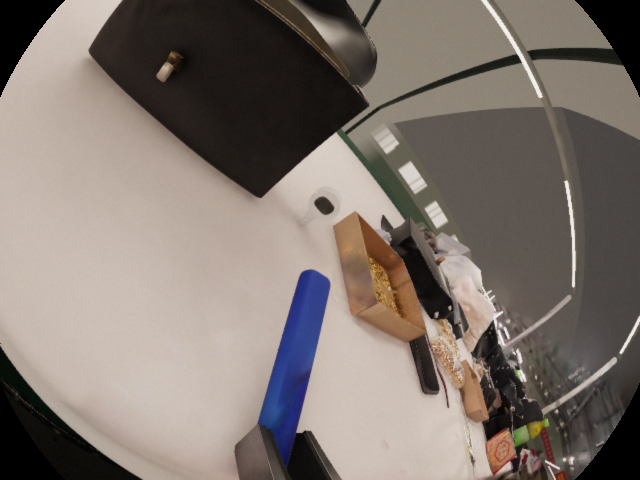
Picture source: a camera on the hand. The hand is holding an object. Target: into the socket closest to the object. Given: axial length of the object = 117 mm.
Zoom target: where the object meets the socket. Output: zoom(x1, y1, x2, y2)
zoom(210, 170, 460, 420)
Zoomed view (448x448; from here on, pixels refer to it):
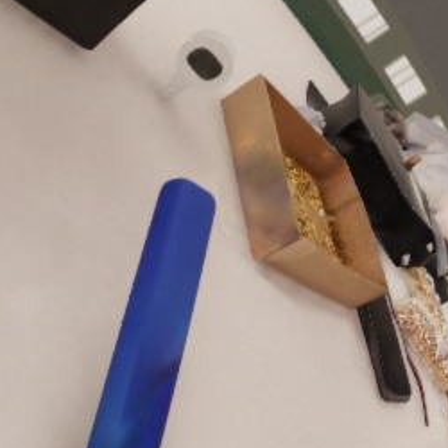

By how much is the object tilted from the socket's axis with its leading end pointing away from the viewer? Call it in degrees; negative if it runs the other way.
-26.7

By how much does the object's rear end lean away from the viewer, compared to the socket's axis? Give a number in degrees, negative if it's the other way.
26.7
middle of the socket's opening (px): (204, 64)
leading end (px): (191, 185)
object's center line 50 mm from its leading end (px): (153, 331)
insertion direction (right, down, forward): [0.15, -0.44, 0.89]
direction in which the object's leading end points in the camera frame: [0.21, -0.79, 0.58]

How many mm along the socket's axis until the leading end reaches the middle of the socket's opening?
Unclear at this size: probably 113 to 139 mm. A closer look would help.
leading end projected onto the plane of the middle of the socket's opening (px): (224, 70)
